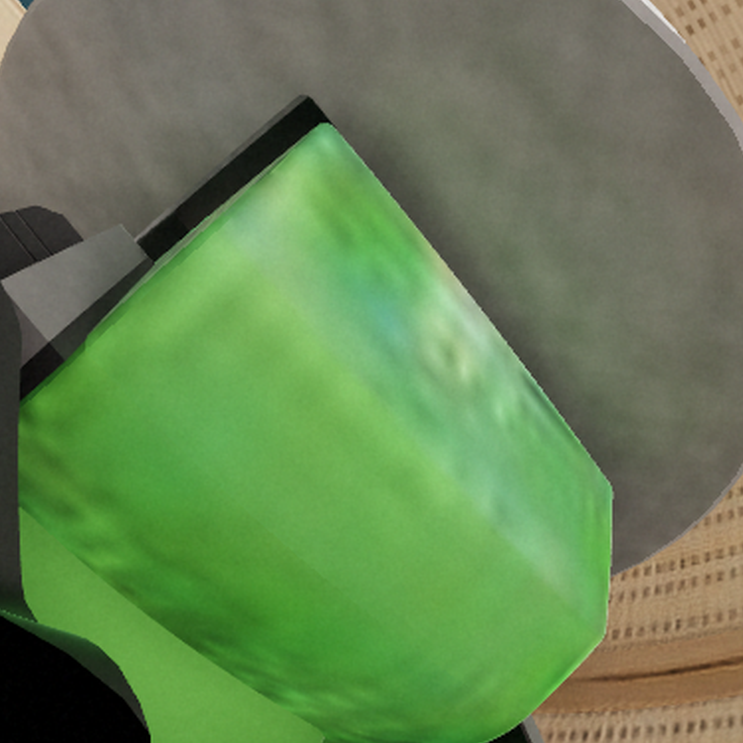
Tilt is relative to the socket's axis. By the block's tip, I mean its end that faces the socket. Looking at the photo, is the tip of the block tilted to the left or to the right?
To the left.

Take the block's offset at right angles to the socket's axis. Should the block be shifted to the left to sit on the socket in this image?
Yes

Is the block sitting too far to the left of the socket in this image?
No

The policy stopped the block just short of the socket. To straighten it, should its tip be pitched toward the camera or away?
Its tip should be pitched toward the camera.

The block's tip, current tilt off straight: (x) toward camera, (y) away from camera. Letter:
y

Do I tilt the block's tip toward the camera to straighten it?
Yes.
